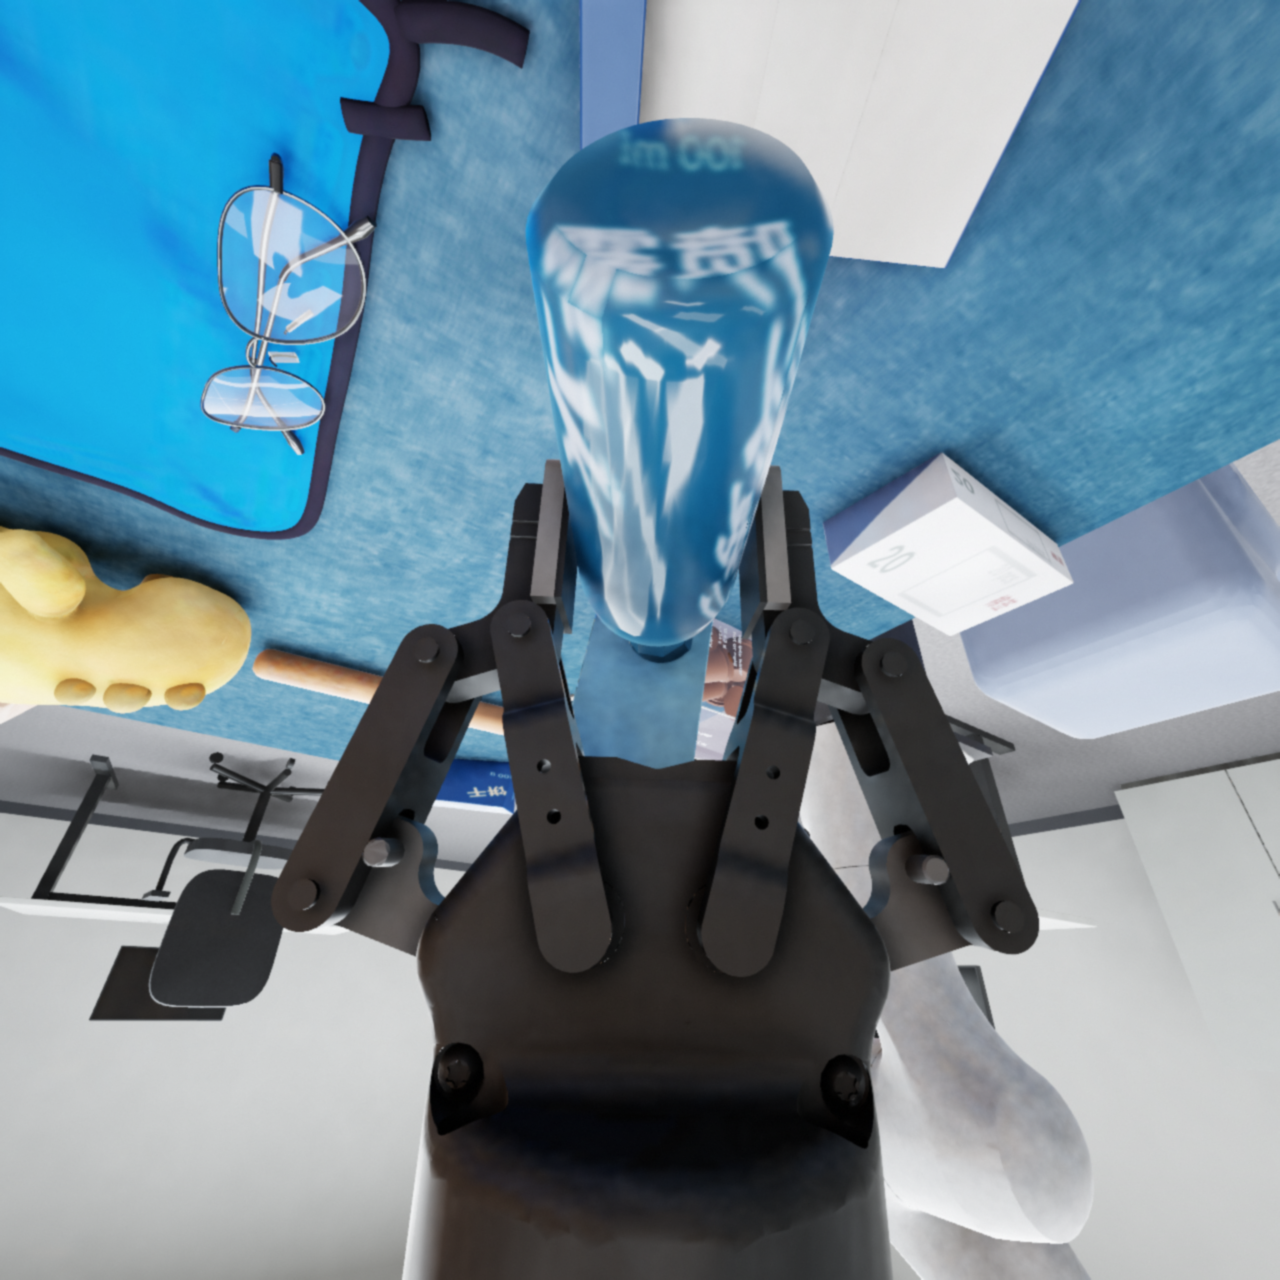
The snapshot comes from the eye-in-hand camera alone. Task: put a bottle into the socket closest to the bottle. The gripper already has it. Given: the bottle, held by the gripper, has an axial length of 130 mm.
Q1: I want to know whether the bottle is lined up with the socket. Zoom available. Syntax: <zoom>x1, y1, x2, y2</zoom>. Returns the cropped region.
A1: <zoom>480, 340, 830, 690</zoom>
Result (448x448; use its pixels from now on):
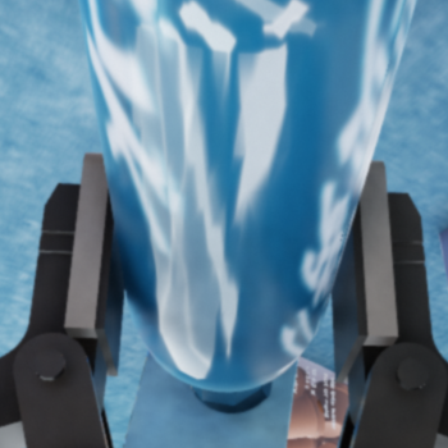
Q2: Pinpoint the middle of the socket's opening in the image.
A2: [231, 375]
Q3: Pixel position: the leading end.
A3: [224, 368]
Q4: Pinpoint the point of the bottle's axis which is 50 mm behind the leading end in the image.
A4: [232, 259]
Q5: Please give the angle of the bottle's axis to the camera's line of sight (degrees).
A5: 25.7°
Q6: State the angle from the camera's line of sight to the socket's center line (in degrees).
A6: 31.8°
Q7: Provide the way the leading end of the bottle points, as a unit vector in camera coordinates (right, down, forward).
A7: [0.00, 0.41, 0.91]
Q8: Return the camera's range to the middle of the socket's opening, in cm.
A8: 19.6 cm
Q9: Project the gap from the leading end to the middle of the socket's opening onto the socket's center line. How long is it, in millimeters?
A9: 3.8 mm
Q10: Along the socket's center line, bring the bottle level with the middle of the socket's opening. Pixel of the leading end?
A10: [224, 376]
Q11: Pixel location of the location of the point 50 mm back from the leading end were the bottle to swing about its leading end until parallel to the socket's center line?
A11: [231, 236]
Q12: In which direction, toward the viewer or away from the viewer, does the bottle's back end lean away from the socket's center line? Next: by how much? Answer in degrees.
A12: Toward, 6.7°
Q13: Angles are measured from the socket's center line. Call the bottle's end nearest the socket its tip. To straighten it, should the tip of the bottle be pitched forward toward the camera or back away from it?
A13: The tip should be pitched forward toward the camera.
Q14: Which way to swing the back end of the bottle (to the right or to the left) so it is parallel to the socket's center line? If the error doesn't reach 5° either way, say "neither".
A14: neither
